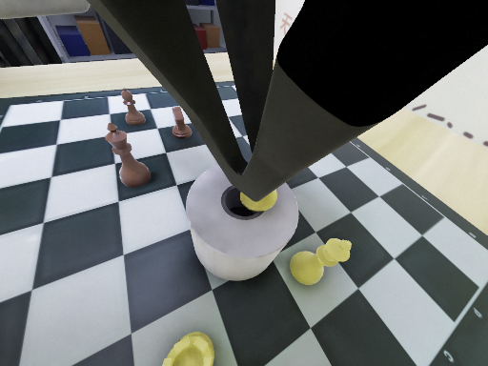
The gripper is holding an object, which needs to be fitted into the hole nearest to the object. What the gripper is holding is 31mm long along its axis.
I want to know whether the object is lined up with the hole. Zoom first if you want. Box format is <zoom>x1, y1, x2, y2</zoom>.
<zoom>220, 140, 320, 240</zoom>
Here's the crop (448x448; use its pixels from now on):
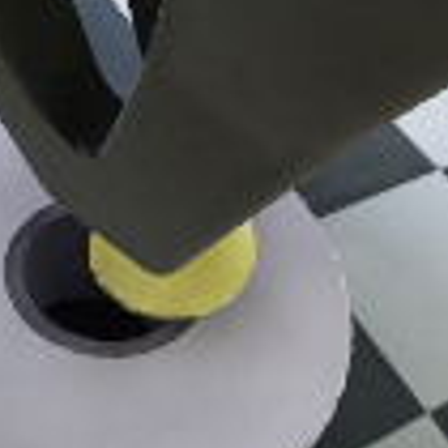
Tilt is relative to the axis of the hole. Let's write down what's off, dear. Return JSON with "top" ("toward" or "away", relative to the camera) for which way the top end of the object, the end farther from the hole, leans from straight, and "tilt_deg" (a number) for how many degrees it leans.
{"top": "toward", "tilt_deg": 5}
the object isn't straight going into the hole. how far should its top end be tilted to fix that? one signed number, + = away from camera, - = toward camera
+5°
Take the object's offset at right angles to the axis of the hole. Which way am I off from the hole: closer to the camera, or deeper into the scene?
Deeper into the scene.
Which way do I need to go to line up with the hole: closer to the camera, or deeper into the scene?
Closer to the camera.
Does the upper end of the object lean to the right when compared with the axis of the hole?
no
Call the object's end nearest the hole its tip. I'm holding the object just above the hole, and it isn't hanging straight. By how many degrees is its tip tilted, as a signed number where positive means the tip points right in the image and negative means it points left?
4°
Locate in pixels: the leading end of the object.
x=170, y=253
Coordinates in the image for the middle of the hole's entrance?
x=107, y=269
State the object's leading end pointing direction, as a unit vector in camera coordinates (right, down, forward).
[-0.03, 0.59, 0.81]
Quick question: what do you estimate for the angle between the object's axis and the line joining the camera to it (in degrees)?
32
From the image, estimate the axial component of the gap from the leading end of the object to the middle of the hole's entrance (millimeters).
1.5
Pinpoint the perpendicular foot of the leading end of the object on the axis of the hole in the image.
x=109, y=261
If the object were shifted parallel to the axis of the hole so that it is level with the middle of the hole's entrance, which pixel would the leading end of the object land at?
x=167, y=261
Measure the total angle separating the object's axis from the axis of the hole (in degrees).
7
